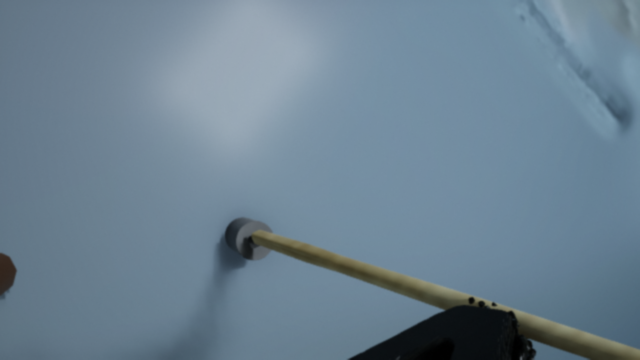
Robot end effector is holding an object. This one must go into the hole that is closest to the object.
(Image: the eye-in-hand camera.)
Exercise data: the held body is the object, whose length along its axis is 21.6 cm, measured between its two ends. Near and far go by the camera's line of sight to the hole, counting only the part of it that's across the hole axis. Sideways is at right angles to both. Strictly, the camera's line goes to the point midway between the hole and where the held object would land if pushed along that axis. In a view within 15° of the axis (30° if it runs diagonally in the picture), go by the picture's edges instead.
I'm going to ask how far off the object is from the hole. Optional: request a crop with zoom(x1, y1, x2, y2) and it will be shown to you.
zoom(210, 190, 310, 290)
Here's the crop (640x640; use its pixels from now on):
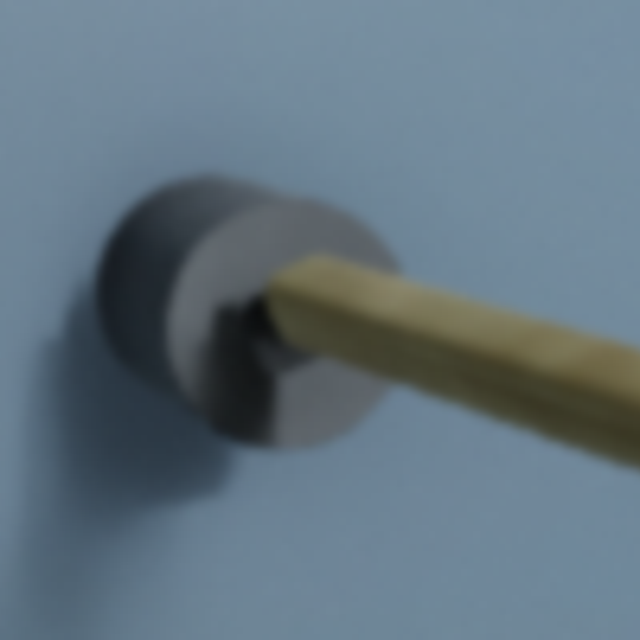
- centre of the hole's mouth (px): [290, 324]
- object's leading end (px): [303, 298]
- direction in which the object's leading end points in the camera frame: [-0.46, 0.00, 0.89]
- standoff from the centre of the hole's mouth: 12.3 mm
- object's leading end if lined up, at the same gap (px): [324, 339]
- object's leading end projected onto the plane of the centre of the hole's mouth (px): [270, 285]

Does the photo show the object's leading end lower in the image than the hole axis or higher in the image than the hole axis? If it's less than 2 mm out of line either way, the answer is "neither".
higher

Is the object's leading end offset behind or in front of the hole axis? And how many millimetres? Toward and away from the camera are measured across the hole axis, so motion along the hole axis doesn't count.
3.3 mm in front

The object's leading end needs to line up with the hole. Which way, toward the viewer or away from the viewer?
away

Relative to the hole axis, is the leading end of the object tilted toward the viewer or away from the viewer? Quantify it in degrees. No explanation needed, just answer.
5 degrees toward
